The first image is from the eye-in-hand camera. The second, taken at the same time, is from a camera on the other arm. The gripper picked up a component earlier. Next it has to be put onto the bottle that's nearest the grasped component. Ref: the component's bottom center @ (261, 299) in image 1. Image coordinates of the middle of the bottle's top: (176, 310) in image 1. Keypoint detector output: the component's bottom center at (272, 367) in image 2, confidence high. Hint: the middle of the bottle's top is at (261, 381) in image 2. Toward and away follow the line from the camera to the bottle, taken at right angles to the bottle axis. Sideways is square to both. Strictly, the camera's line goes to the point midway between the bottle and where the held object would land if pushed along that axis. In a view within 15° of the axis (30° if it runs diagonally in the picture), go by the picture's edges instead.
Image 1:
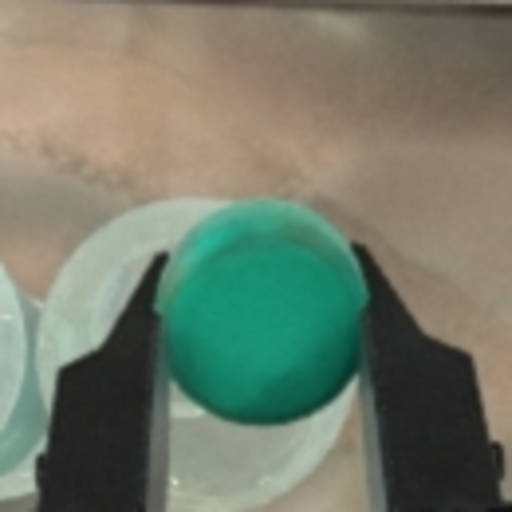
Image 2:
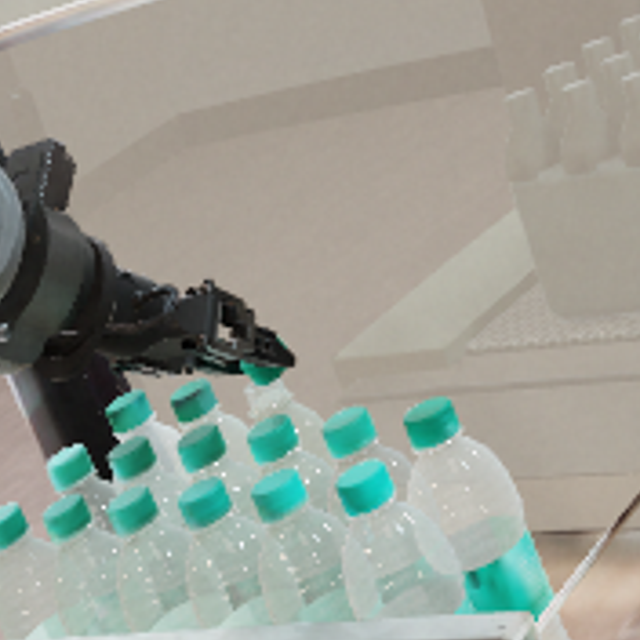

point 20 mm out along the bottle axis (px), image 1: (167, 289)
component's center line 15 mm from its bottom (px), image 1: (261, 324)
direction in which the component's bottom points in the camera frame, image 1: [0.10, -0.26, 0.96]
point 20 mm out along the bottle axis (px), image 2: (251, 354)
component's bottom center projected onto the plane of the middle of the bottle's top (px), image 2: (276, 379)
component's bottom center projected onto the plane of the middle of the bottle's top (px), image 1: (261, 308)

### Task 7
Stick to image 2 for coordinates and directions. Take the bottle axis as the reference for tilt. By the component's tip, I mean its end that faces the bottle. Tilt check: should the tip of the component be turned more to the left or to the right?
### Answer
left

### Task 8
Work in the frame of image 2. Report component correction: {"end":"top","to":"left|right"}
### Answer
{"end":"top","to":"right"}

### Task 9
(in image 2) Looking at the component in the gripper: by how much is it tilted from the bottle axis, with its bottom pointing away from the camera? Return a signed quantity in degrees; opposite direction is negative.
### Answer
17

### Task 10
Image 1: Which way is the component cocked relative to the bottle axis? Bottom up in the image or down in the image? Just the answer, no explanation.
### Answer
up

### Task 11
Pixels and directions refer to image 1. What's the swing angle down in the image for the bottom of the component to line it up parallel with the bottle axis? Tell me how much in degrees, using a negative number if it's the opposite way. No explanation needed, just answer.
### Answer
23
